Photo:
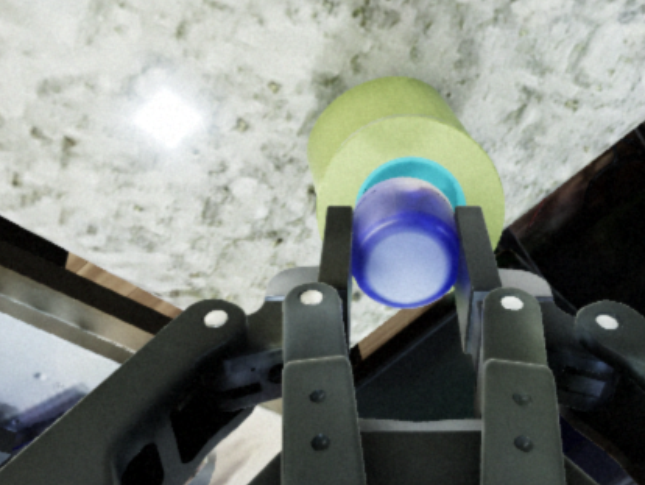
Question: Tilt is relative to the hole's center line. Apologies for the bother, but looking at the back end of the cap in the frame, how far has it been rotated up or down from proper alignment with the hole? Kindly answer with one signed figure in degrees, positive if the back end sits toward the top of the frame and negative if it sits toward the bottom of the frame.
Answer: -14°

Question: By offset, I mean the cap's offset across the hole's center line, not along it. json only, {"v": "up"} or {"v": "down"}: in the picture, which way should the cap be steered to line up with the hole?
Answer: {"v": "down"}

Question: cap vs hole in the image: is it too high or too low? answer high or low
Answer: high

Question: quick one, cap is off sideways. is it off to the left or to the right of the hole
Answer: to the left

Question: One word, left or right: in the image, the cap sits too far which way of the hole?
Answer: left

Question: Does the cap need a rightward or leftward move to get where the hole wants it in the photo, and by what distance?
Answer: Rightward, 3.5 mm
